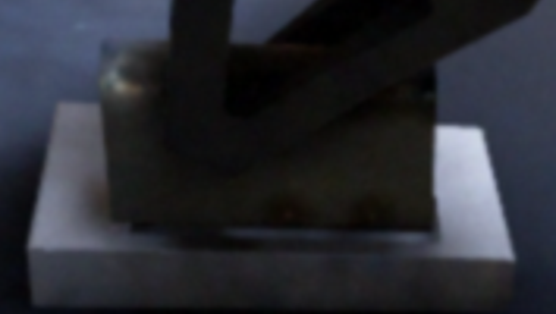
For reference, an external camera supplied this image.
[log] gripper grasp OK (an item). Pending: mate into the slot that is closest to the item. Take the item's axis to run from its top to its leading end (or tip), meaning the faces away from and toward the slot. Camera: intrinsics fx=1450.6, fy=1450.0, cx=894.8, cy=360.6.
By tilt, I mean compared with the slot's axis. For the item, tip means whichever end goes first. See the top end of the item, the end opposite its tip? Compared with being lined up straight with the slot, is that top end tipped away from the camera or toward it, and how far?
Away from the camera, 3.5 degrees.

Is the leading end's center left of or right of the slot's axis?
Left

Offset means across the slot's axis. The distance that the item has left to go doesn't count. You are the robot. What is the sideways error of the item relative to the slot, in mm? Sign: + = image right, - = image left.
-1.7 mm

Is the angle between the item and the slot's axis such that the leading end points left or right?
Right

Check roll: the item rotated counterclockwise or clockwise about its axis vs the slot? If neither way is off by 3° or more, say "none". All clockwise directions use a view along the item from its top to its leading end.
none
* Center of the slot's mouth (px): (287, 213)
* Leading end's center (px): (279, 203)
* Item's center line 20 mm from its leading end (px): (276, 119)
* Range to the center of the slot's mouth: 34.9 cm
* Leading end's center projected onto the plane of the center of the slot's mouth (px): (278, 216)
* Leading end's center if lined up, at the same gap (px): (287, 200)
